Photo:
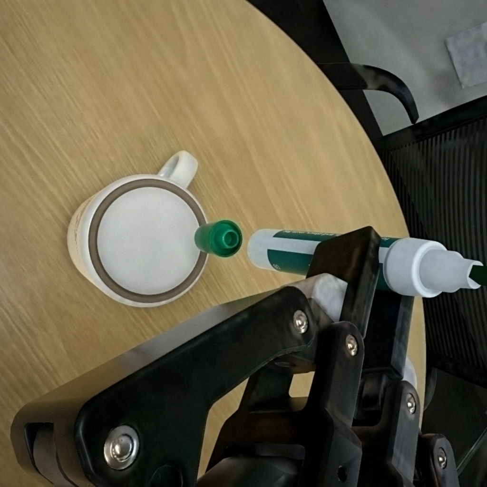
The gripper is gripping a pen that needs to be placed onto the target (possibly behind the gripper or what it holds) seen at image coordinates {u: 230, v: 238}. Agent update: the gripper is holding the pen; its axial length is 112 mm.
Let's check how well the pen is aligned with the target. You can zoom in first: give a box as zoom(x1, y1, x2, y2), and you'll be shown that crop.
zoom(210, 190, 320, 300)
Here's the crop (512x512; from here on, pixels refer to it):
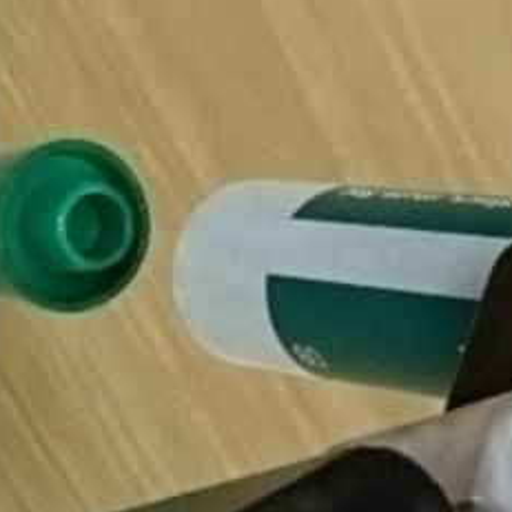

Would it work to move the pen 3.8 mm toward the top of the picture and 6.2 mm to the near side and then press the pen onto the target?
Yes. It's already straight, so go ahead.
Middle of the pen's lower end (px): (250, 271)
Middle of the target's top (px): (96, 226)
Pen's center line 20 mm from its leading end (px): (363, 286)
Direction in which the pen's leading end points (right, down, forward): [-0.47, -0.05, 0.88]
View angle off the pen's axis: 30.9°

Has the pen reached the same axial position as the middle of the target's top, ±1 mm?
No
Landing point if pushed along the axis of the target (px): (146, 265)
